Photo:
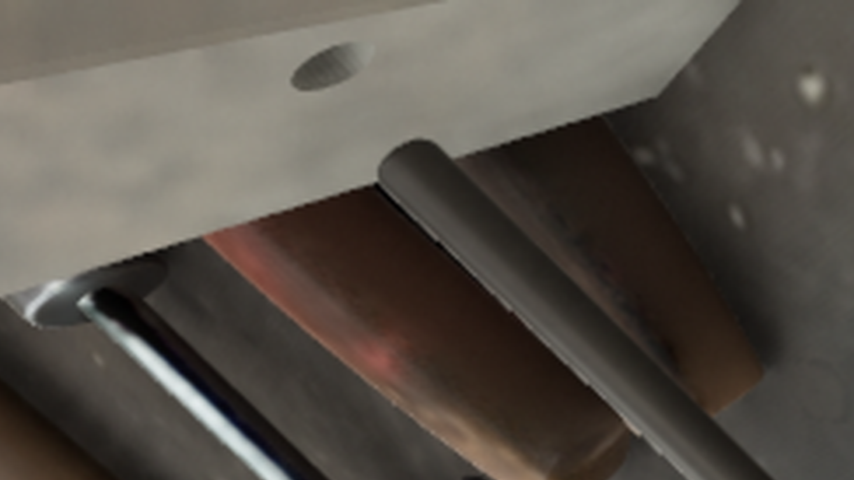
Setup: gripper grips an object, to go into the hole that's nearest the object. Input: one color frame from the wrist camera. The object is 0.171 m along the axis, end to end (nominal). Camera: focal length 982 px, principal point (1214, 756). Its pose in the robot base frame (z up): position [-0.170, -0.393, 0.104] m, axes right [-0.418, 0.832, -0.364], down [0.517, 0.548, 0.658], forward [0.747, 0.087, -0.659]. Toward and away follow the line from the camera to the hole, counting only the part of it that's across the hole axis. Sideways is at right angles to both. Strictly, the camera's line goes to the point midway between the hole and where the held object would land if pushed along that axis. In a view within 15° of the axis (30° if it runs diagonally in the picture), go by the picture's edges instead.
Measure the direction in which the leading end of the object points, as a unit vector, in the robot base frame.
[-0.42, -0.91, 0.04]

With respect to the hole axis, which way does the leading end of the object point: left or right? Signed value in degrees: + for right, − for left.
-6

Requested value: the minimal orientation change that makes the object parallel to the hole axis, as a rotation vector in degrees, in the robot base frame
[2, -1, -8]

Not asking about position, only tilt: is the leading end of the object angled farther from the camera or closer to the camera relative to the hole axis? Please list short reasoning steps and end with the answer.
If it were straight, the object would be seen about 75° from end-on
It's seen about 70° from end-on
Its tail end leans 75 - 70 = 5° closer to the camera, so its leading end points farther from the camera
=> farther

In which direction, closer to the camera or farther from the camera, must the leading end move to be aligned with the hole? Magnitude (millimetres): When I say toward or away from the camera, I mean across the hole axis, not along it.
farther, 4.0 mm

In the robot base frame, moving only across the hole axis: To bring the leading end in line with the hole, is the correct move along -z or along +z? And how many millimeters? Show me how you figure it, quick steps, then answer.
Move right ≈ 0.4 mm, along [-0.46, 0.30, -0.84]
Move farther from the camera ≈ 4.0 mm, along [0.70, -0.46, -0.55]
z: 0.4 × -0.84 + 4.0 × -0.55 = -2.5 mm
=> -z, 2.5 mm
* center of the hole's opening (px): (333, 66)
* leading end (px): (401, 157)
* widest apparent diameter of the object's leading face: 71 px
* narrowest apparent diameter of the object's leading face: 32 px
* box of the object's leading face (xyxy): [370, 133, 432, 180]
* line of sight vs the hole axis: 72 degrees
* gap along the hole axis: 7.2 mm
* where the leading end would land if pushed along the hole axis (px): (311, 49)
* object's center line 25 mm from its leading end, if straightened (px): (657, 462)
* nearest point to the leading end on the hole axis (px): (418, 168)
